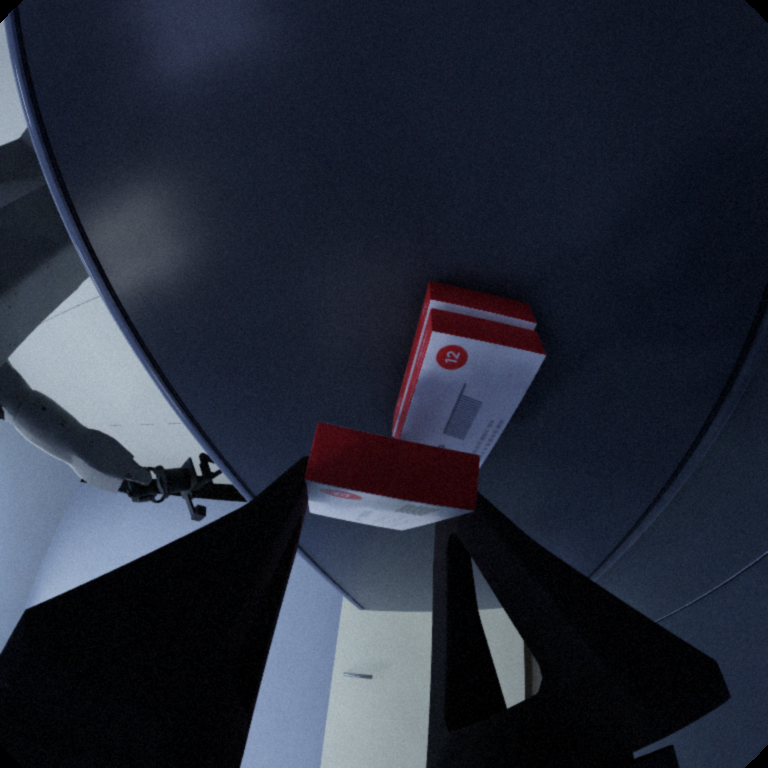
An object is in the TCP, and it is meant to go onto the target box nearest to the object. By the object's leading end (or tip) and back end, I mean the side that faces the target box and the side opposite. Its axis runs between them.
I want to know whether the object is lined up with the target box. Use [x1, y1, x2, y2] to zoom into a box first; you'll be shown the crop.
[90, 240, 560, 710]
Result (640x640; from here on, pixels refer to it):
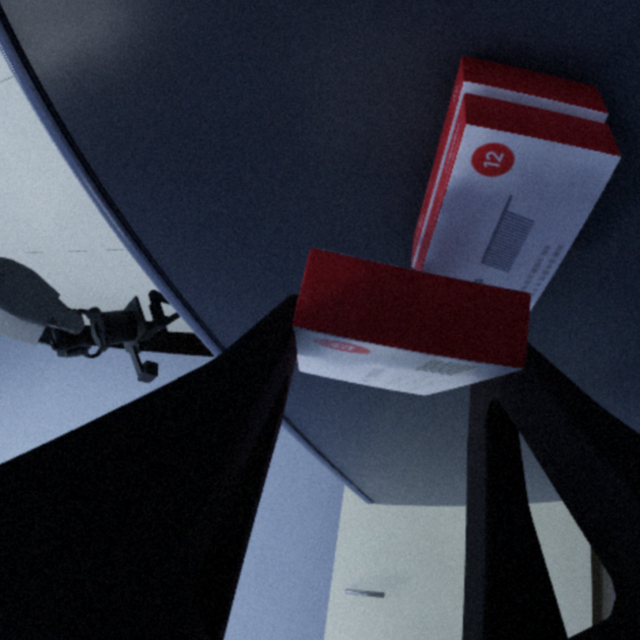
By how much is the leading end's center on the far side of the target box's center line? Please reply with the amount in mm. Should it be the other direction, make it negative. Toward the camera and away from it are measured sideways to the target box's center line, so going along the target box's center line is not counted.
-3.8
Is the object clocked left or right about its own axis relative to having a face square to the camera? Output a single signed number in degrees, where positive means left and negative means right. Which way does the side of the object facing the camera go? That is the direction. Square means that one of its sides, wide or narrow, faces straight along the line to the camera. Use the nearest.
-7
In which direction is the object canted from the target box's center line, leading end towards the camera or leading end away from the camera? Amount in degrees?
Towards, 18 degrees
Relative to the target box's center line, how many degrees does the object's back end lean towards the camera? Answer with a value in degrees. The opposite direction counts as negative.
-18
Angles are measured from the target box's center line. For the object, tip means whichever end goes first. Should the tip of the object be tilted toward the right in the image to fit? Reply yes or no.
no
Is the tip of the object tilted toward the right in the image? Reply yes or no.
yes
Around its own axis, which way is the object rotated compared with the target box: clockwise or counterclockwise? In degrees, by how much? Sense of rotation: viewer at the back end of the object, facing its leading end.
Clockwise, 4 degrees
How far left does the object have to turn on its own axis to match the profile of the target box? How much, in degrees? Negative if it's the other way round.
4
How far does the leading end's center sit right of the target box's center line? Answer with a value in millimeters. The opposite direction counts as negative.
-25.9
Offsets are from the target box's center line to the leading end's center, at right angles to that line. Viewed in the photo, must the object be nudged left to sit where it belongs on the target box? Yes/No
No
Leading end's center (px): [390, 316]
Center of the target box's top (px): [502, 245]
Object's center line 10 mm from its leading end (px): [382, 360]
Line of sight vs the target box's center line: 49 degrees
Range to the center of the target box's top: 12.6 cm
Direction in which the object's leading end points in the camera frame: [0.16, -0.87, 0.46]
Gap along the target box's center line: 24.2 mm
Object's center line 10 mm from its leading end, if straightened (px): [385, 356]
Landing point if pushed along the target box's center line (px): [399, 234]
